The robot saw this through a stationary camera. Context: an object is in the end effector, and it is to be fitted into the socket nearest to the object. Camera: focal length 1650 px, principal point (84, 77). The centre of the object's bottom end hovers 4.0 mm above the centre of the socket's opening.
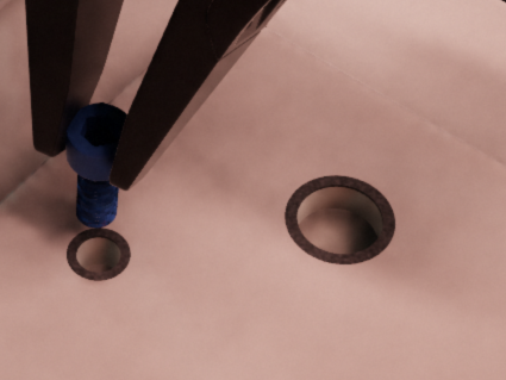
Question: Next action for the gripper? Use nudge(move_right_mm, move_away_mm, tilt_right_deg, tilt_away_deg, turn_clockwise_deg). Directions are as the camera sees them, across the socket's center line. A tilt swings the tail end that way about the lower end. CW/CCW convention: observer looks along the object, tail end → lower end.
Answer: nudge(0.1, -7.4, -3, 3, 0)
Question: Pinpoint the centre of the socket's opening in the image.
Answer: (98, 253)
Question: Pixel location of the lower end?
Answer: (96, 211)
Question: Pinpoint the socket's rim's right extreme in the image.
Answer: (120, 253)
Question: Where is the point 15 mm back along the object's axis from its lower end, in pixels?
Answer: (98, 168)
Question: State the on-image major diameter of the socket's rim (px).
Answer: 45
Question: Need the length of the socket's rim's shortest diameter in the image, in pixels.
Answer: 36
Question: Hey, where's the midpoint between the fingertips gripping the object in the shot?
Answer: (96, 167)
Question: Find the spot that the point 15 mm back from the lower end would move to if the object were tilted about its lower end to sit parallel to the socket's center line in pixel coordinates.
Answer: (95, 165)
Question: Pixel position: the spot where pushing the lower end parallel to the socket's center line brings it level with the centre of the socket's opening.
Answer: (96, 223)
